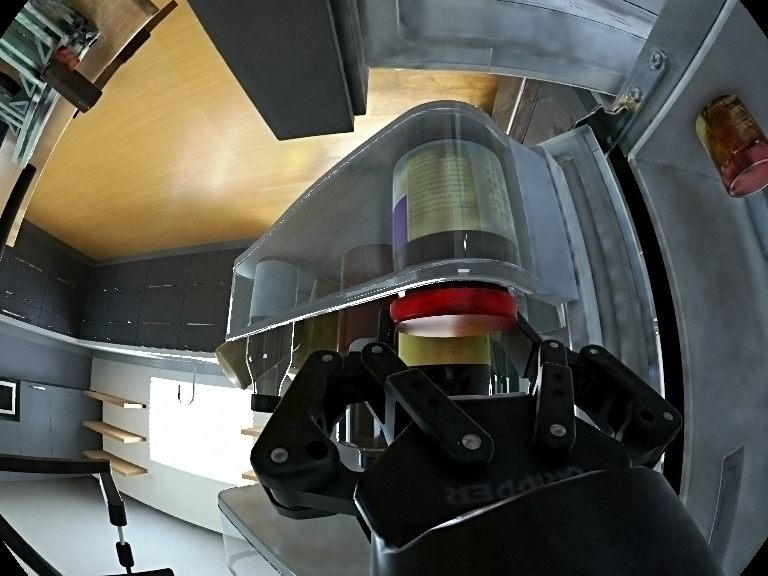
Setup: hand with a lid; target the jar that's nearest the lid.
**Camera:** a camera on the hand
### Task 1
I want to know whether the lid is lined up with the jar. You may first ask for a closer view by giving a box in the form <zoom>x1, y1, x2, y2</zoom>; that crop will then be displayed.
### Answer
<zoom>320, 190, 560, 430</zoom>
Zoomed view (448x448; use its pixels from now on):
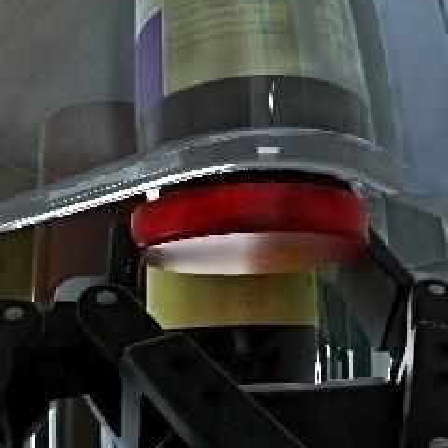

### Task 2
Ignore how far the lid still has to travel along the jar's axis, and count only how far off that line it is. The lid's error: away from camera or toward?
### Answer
Toward the camera.

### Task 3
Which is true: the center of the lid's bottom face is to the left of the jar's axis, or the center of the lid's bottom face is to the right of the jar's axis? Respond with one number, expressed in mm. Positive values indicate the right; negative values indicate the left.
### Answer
-3.0

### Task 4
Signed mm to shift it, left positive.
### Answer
-3.0 mm

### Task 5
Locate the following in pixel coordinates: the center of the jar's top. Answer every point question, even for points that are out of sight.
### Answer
(259, 213)

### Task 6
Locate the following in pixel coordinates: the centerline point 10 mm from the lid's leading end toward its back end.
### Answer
(250, 253)

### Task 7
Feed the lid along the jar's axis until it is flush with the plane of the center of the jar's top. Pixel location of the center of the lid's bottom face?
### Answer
(248, 211)
